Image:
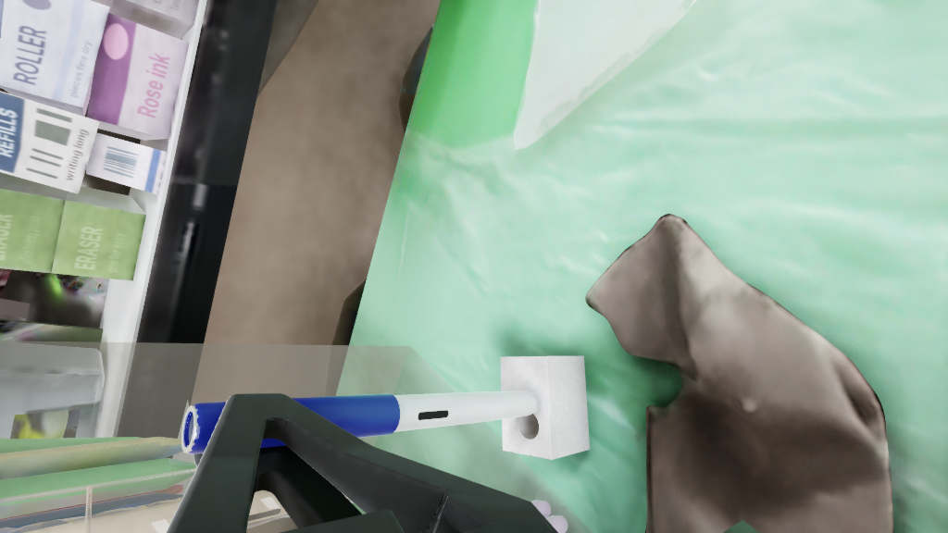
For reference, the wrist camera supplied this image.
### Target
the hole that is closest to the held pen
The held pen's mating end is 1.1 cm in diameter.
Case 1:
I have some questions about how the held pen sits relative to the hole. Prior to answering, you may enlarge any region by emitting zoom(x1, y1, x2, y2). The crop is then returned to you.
zoom(440, 340, 580, 480)
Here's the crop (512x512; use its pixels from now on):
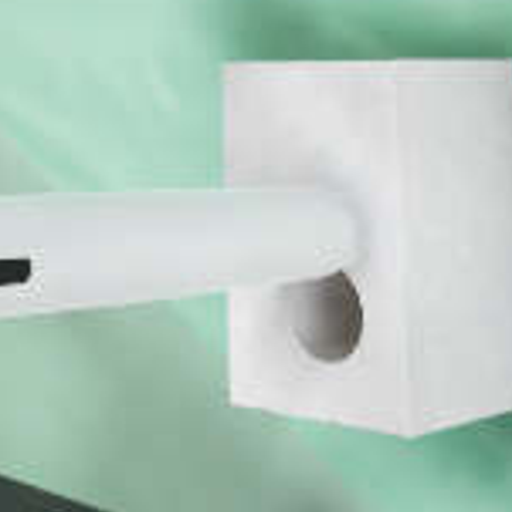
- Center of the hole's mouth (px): [325, 312]
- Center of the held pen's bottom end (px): [340, 230]
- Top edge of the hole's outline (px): [316, 261]
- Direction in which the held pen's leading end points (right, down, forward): [0.70, 0.17, 0.70]
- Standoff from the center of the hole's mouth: 1.4 mm
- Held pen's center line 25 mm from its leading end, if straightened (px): [203, 246]

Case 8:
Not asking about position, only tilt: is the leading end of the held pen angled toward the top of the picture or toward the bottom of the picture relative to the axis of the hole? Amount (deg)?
1° down

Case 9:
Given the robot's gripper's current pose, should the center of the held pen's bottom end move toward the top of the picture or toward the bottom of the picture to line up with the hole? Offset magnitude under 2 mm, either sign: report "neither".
Down

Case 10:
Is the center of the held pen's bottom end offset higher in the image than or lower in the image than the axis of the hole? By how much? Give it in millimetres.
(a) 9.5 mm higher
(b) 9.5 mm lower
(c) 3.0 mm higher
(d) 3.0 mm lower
a

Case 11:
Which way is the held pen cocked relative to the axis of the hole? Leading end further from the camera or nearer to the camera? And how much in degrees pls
2° further

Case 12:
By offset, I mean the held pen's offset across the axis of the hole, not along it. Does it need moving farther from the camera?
Yes.
